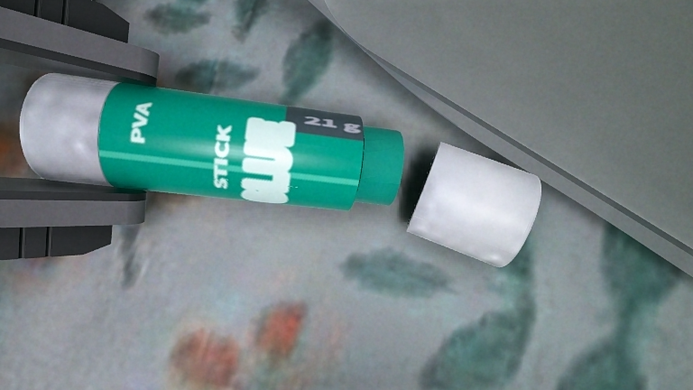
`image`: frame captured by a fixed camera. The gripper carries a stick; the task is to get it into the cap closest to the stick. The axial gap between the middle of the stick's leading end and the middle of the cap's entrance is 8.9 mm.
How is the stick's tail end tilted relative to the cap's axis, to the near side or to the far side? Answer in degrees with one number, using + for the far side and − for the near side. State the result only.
-20

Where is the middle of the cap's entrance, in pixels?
(422, 186)

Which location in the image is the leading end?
(392, 168)

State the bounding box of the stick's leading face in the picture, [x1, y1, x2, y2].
[382, 130, 404, 205]

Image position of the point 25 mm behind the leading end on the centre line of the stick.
(294, 156)

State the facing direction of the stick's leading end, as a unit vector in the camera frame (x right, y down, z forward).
[0.98, 0.11, 0.16]

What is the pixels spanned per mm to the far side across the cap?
0.1

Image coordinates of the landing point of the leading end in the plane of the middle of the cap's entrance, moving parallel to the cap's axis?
(425, 180)

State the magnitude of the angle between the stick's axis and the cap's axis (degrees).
23
